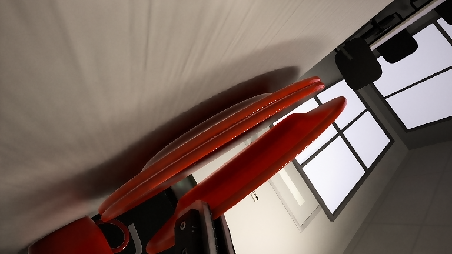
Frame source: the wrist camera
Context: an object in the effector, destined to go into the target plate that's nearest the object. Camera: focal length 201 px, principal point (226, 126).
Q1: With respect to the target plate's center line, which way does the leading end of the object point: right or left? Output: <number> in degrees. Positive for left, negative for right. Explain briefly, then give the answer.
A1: Leading end at (235, 155)
20 mm back along its center line: (245, 168)
If it were straight, that would be at (244, 169)
The difference has a component of 1.6 px right
At about 0.82 px/mm, that's 1.6 / 0.82 = 2.0 mm
Its rear end leans asin(2.0 / 20) = 6° that way, so its leading end points left
Final answer: 6
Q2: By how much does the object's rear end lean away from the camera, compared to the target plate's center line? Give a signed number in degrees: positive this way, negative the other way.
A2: 0
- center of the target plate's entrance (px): (221, 153)
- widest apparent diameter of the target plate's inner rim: 244 px
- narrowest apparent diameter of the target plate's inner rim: 8 px
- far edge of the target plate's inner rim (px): (224, 153)
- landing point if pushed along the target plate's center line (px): (231, 147)
